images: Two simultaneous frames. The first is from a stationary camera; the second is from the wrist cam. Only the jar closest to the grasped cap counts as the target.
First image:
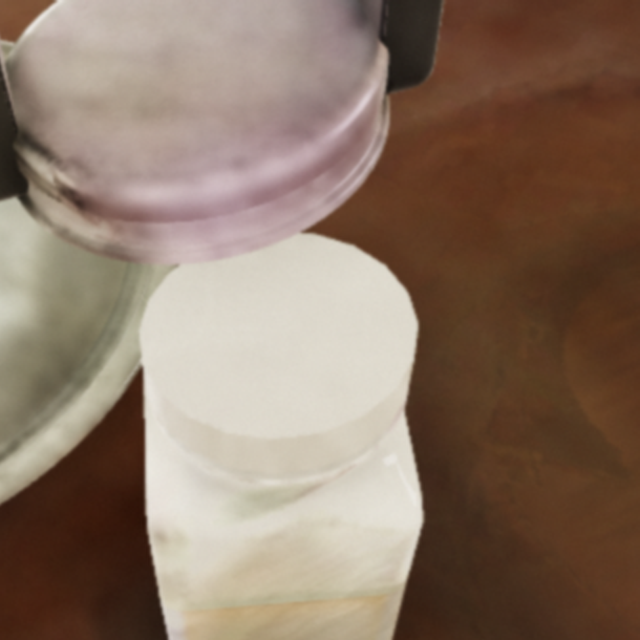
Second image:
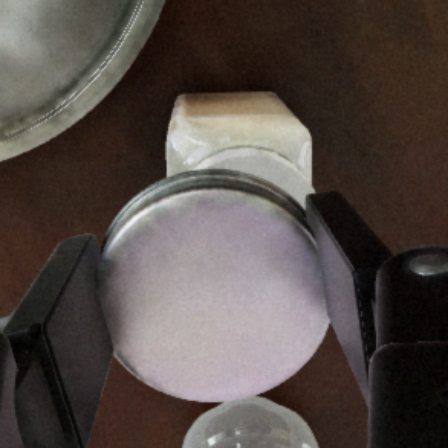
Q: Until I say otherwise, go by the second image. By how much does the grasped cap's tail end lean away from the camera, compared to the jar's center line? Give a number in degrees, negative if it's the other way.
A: 1

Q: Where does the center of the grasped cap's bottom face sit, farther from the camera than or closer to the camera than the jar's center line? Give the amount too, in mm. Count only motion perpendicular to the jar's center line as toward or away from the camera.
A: 5 mm closer

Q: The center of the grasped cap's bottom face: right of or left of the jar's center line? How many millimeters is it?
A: 9 mm left

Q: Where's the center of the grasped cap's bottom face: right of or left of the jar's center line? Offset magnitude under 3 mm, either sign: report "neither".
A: Left
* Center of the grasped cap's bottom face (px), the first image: [190, 131]
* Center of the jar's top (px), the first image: [274, 327]
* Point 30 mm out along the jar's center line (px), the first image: [276, 160]
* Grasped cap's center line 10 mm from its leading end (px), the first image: [183, 59]
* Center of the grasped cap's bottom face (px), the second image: [212, 275]
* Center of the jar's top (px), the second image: [247, 230]
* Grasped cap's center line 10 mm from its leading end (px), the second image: [213, 301]
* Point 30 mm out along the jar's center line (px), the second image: [260, 284]
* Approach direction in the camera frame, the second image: [0.01, -0.25, 0.97]
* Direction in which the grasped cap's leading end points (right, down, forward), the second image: [0.02, -0.26, 0.96]
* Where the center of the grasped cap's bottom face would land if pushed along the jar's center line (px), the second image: [208, 218]
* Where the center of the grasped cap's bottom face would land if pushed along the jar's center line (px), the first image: [204, 315]
